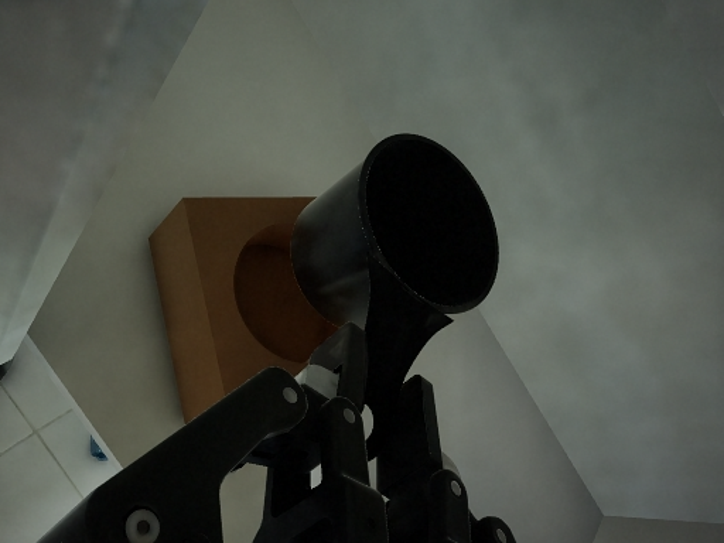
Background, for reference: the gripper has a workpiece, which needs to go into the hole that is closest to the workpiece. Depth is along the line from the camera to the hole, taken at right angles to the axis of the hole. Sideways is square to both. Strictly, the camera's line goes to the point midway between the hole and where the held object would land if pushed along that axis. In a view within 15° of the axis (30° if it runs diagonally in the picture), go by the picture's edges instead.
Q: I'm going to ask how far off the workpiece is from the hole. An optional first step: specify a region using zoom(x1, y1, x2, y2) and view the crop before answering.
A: zoom(150, 100, 450, 400)
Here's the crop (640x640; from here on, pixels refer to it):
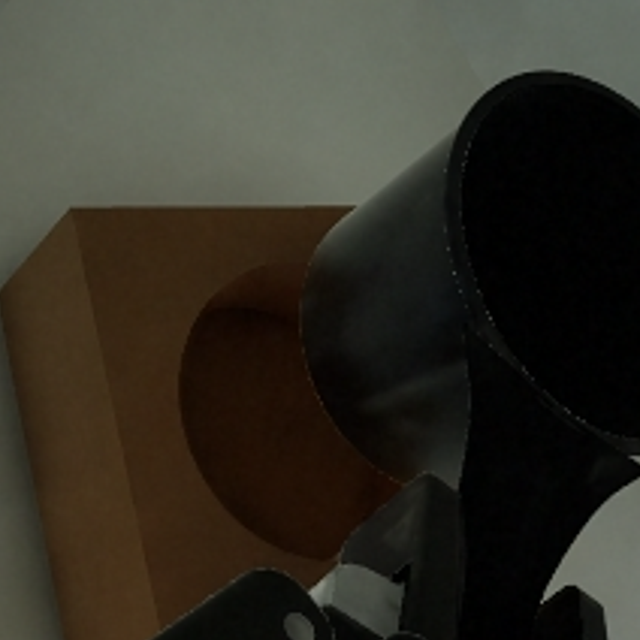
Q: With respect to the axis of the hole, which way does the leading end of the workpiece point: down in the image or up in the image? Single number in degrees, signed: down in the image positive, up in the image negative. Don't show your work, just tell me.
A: -0.3
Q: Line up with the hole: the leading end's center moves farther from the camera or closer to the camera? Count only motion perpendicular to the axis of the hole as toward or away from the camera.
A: closer
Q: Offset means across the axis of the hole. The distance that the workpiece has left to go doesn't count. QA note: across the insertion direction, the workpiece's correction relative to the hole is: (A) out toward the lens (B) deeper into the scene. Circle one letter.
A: A
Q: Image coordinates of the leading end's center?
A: (428, 348)
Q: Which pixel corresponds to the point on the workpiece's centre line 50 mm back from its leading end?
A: (574, 274)
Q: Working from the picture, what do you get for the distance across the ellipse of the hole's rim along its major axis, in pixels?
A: 309 px
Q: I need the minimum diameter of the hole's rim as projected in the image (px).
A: 257 px
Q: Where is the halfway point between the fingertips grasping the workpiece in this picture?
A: (474, 569)
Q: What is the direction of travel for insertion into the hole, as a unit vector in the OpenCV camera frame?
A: [-0.59, 0.29, 0.75]
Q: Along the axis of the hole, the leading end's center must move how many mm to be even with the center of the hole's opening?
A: 25.4 mm
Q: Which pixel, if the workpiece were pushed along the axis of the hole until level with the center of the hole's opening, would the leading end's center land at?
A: (369, 378)
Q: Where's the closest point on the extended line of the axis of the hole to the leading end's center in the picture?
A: (382, 376)
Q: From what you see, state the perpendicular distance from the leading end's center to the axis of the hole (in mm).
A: 15.7 mm
